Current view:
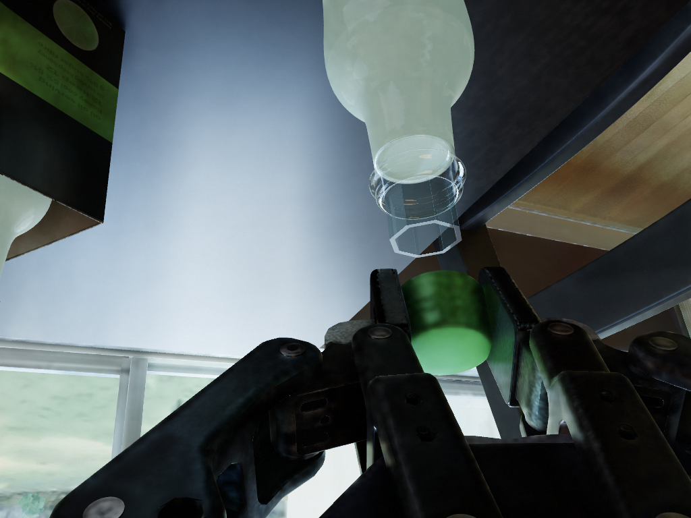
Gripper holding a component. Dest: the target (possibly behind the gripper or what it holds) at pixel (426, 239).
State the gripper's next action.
Tilt the component's tail end 14° away from the viewer, pivoting on its leading end. Shift the component 9.8 mm toward the viewer. Then slide it straight on.
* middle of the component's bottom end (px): [438, 298]
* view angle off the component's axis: 52°
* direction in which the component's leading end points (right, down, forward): [-0.02, -0.74, 0.67]
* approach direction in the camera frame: [-0.07, -0.88, 0.47]
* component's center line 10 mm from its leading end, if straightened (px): [443, 332]
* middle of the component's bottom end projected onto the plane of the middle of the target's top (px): [431, 255]
